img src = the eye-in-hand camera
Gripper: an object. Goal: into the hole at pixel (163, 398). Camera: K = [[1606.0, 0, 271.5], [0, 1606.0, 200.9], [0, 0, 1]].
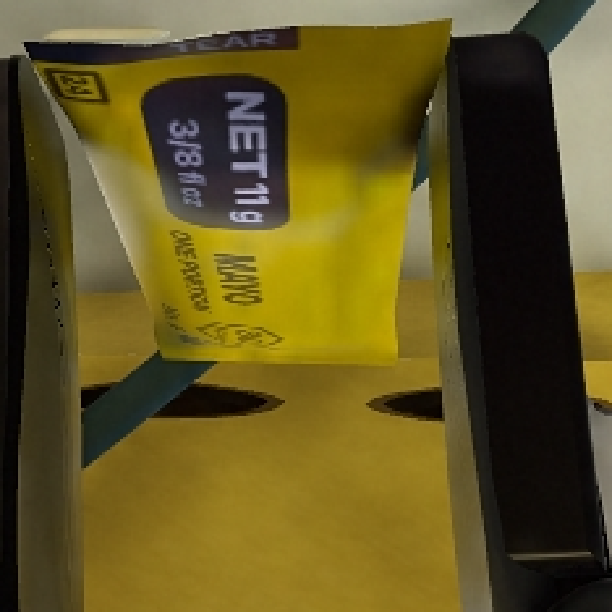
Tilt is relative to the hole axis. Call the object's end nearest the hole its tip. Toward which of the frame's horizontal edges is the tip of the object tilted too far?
Toward the bottom edge
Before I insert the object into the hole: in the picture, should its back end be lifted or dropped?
Dropped
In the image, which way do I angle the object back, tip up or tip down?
Tip up
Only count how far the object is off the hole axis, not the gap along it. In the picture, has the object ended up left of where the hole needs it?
No
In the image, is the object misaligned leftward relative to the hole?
No
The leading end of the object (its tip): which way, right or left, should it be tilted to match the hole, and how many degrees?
Right, 6°
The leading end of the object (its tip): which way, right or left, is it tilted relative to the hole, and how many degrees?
Left, 6°
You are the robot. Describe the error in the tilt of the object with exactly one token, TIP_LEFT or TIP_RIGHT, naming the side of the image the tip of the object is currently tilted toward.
TIP_LEFT
